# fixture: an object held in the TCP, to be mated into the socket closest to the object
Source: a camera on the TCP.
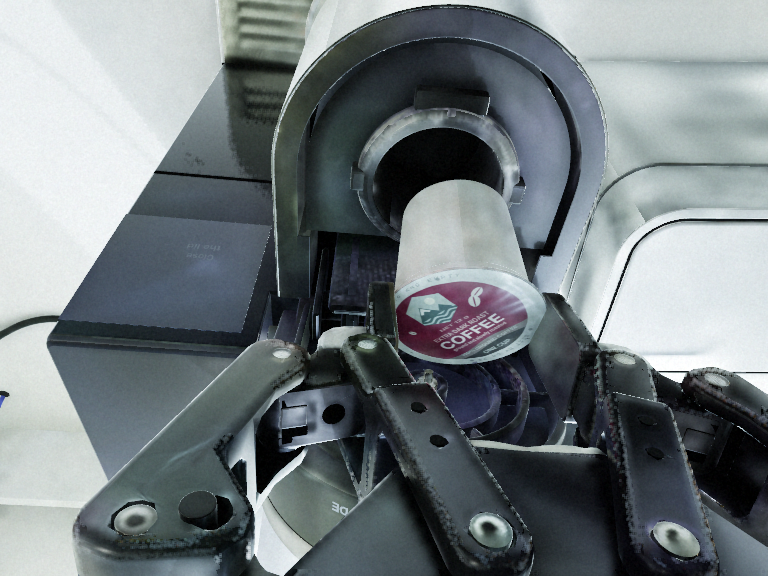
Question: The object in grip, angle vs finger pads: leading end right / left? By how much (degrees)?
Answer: 0°
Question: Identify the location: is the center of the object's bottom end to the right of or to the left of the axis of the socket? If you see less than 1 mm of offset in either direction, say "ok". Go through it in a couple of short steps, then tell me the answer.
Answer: Leading end at [455, 219], socket at [438, 189]
Gap along the axis ≈ 5.9 mm
Pushed straight in, it lands at [453, 210]
Its miss has a component of 12.9 px right
Scale that way ≈ 2.82 px/mm
Offset = 12.9 / 2.82 = 4.6 mm
Final answer: Right
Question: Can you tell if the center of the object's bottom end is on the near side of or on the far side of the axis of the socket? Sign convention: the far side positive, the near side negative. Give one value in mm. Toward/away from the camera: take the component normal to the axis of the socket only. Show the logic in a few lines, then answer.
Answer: Leading end at [455, 219], socket at [438, 189]
Gap along the axis ≈ 5.9 mm
Pushed straight in, it lands at [453, 210]
Its miss has a component of 22.7 px to the far side
Scale that way ≈ 2.37 px/mm
Offset = 22.7 / 2.37 = 9.6 mm
Final answer: +9.6
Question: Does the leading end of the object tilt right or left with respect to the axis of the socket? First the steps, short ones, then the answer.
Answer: Leading end at [455, 219]
30 mm back along its center line: [460, 284]
If it were straight, that would be at [463, 273]
The difference has a component of 4.1 px left
At about 3.18 px/mm, that's 4.1 / 3.18 = 1.3 mm
Its rear end leans asin(1.3 / 30) = 2° that way, so its leading end points right
Final answer: Right
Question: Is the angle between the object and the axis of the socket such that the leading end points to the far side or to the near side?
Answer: Near side
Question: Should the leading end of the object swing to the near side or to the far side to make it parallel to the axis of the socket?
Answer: Far side
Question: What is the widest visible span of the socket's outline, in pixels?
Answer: 132 px
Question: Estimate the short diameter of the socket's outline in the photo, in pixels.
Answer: 112 px
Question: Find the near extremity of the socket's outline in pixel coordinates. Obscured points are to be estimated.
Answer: [429, 128]
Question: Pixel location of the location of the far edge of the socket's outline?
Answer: [445, 241]
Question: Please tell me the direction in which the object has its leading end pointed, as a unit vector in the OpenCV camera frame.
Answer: [0.03, -0.78, 0.63]
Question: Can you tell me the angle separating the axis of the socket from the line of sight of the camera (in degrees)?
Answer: 32°
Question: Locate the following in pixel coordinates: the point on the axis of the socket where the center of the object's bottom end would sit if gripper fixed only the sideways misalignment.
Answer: [439, 198]
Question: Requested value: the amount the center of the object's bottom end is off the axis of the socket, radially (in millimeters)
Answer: 10.6 mm
